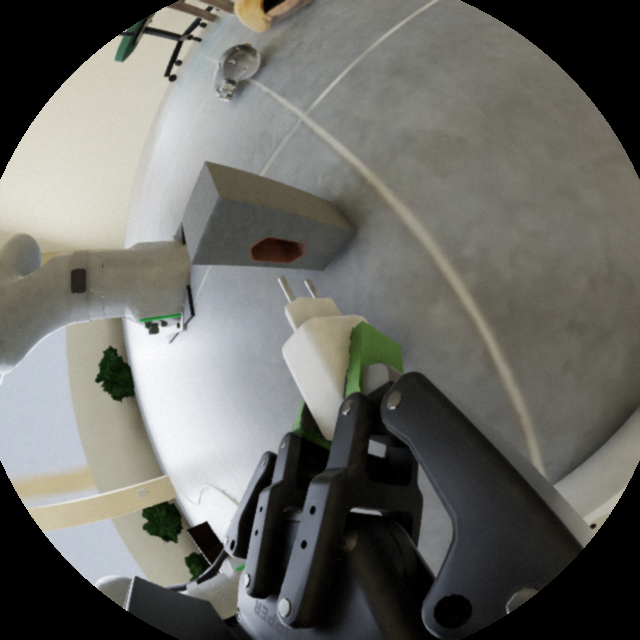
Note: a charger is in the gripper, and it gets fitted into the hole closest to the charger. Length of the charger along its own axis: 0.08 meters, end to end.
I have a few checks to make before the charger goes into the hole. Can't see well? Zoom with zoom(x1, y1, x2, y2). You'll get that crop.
zoom(230, 210, 440, 420)
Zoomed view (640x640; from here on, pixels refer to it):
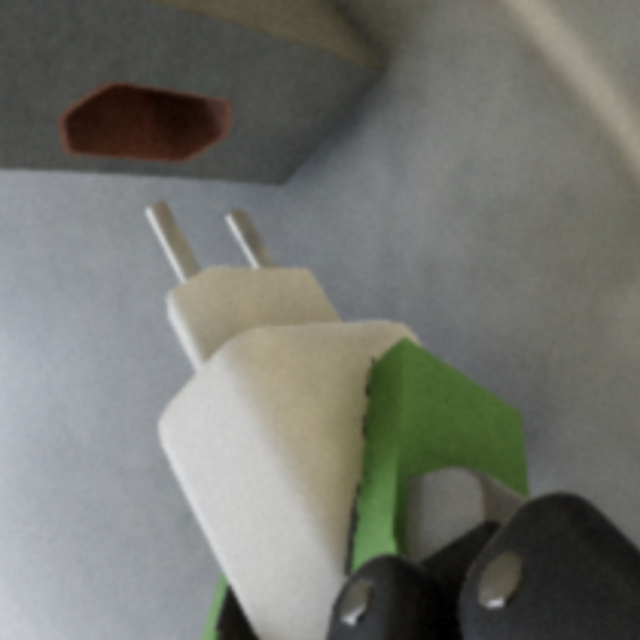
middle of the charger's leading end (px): x=198, y=212
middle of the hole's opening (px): x=150, y=125
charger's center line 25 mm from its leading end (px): x=262, y=328
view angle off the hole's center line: 53°
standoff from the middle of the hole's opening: 11.5 mm
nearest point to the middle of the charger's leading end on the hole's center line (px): x=179, y=175
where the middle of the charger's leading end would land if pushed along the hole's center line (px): x=171, y=165
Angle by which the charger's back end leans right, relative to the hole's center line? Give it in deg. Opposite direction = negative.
0
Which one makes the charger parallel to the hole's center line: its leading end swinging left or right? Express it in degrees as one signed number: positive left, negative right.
0
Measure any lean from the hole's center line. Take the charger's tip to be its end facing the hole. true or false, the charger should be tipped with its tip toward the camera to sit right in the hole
true
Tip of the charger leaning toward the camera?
No
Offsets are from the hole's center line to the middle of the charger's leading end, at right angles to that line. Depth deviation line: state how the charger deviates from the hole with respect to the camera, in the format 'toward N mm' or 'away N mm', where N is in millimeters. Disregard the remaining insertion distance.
away 13.6 mm
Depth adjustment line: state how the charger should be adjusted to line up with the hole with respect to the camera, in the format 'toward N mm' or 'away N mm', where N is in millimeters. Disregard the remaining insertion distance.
toward 13.6 mm
